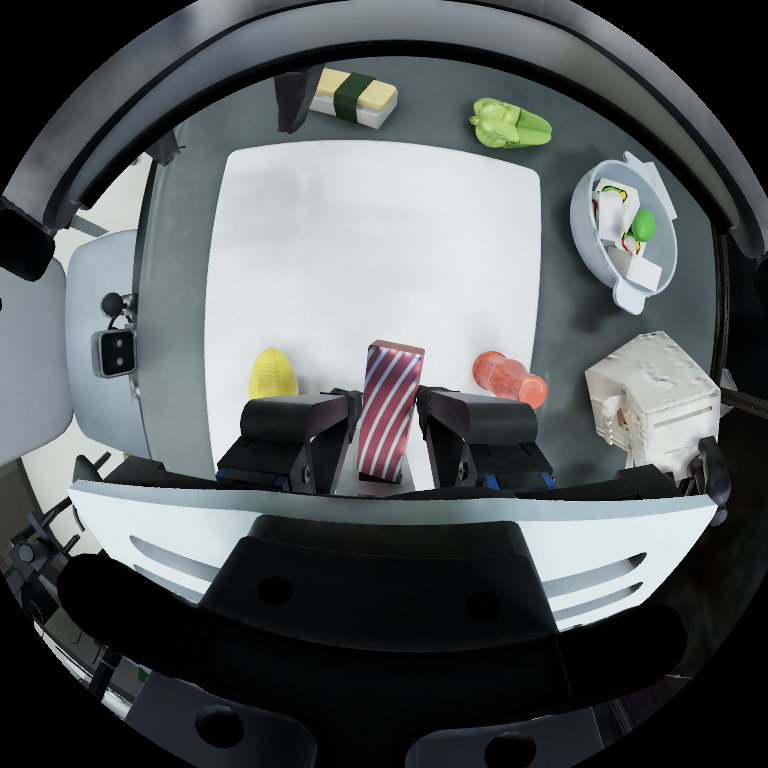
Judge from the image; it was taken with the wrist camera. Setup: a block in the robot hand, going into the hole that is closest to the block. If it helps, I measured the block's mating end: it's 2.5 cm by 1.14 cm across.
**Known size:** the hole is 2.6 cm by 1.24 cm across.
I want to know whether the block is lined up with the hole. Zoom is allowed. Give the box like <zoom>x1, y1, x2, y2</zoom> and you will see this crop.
<zoom>270, 320, 490, 540</zoom>
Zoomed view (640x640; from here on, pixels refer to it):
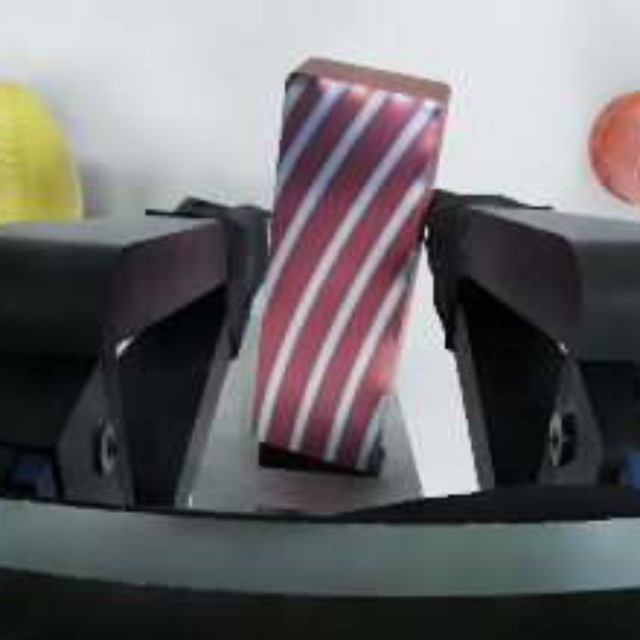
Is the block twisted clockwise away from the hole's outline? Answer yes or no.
Yes
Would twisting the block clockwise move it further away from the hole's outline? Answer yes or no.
Yes
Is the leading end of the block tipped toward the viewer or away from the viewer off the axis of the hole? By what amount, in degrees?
away, 12 deg
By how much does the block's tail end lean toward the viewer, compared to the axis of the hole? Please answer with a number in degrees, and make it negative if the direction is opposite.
12
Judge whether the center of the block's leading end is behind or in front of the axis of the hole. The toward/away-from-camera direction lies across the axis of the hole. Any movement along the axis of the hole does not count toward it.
behind
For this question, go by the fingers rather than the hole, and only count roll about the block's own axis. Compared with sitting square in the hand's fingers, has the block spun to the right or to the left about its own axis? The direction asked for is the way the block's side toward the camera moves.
left
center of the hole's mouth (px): (324, 457)
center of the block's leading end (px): (318, 439)
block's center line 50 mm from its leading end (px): (350, 221)
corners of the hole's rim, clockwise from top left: (260, 435), (385, 447), (391, 478), (258, 467)
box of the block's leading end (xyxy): [250, 406, 384, 474]
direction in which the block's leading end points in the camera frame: [-0.12, 0.90, 0.42]
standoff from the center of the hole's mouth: 2.3 mm
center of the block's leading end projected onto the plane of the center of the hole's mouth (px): (316, 449)
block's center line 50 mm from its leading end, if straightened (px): (352, 200)
